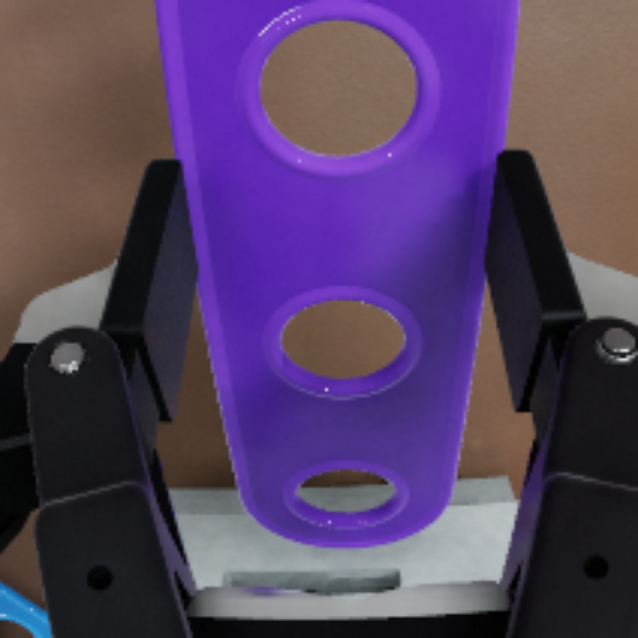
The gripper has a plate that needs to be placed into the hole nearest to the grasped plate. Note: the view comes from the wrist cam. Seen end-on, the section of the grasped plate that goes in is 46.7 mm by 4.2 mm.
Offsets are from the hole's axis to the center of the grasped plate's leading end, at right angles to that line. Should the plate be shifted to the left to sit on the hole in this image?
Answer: Yes

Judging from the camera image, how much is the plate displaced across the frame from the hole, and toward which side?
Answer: 11 mm toward the right

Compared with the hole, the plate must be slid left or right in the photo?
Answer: Left

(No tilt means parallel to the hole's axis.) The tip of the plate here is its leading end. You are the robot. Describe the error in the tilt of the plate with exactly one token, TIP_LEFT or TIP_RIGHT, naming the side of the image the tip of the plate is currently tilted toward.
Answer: TIP_LEFT

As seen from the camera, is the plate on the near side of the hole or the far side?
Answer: far

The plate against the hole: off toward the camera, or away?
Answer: away

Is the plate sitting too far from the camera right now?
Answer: Yes

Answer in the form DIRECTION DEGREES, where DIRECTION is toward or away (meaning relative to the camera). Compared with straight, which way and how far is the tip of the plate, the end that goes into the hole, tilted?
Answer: toward 4

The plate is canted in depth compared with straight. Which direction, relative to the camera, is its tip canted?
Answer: Toward the camera

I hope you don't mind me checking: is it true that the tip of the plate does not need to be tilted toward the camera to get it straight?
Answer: Yes
